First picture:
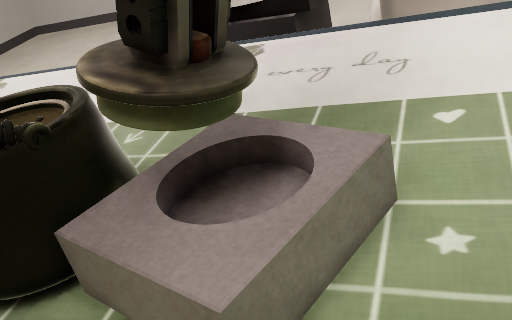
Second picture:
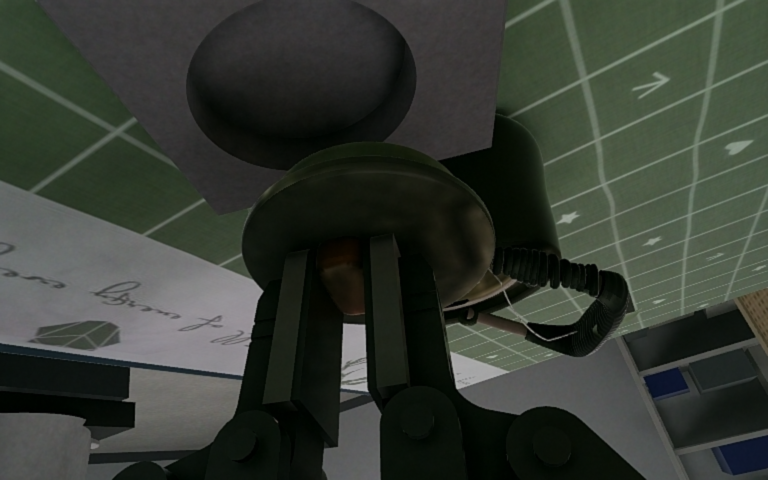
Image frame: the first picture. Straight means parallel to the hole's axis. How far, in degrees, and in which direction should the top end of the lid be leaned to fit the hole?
14° to the left
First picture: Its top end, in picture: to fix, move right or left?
left
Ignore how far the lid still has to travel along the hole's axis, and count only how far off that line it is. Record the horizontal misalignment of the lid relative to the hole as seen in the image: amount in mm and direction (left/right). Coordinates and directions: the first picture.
13.6 mm left
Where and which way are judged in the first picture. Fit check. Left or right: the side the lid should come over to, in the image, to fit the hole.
Right
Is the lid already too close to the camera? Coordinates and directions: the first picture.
No
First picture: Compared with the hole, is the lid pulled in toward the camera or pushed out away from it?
Pushed out
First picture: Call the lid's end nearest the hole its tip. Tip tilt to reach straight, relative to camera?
5° toward the camera.
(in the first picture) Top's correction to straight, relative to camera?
5° away from the camera.
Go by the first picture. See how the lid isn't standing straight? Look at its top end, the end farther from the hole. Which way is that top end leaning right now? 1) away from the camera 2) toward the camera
2
